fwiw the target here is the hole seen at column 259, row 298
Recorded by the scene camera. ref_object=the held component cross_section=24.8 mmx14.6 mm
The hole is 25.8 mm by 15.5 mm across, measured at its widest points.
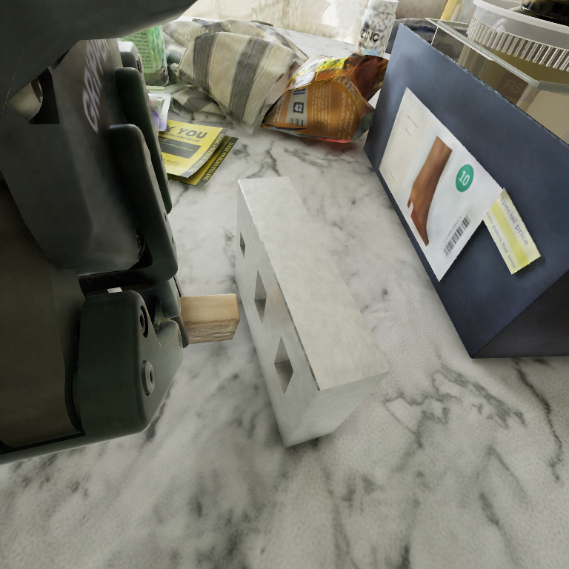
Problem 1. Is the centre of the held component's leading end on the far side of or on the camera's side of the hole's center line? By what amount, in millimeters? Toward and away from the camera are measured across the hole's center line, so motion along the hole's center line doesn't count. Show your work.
Leading end at (234, 317), hole at (259, 298)
Gap along the axis ≈ 11.6 mm
Pushed straight in, it lands at (256, 313)
Its miss has a component of 5.8 px away from the camera
Scale that way ≈ 0.41 px/mm
Offset = 5.8 / 0.41 = 14.1 mm
=> 14.1 mm to the far side
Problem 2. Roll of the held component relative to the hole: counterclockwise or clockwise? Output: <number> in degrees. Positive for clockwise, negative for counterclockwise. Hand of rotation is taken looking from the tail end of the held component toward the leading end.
8
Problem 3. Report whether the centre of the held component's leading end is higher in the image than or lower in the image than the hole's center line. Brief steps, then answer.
Leading end at (234, 317), hole at (259, 298)
Gap along the axis ≈ 11.6 mm
Pushed straight in, it lands at (256, 313)
Its miss has a component of 14.3 px down in the image
Scale that way ≈ 2.01 px/mm
Offset = 14.3 / 2.01 = 7.1 mm
=> Lower
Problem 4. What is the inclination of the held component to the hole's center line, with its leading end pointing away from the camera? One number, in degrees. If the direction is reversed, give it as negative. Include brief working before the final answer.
If it were straight, the held component would be seen about 82° from end-on
It's seen about 79° from end-on
Its tail end leans 82 - 79 = 3° towards the camera, so its leading end points away from the camera
=> 3
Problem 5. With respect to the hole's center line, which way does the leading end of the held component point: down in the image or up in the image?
Down
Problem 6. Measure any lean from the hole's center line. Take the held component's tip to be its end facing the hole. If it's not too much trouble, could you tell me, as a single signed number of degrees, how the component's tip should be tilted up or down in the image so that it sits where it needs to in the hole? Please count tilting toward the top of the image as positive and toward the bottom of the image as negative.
+6°
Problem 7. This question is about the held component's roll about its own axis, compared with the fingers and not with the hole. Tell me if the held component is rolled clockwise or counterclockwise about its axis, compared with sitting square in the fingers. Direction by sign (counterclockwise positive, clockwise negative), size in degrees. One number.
-4
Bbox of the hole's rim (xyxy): [254, 268, 266, 325]
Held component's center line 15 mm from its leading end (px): (204, 319)
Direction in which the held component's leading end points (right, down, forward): [0.94, -0.04, 0.35]
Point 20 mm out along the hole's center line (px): (218, 305)
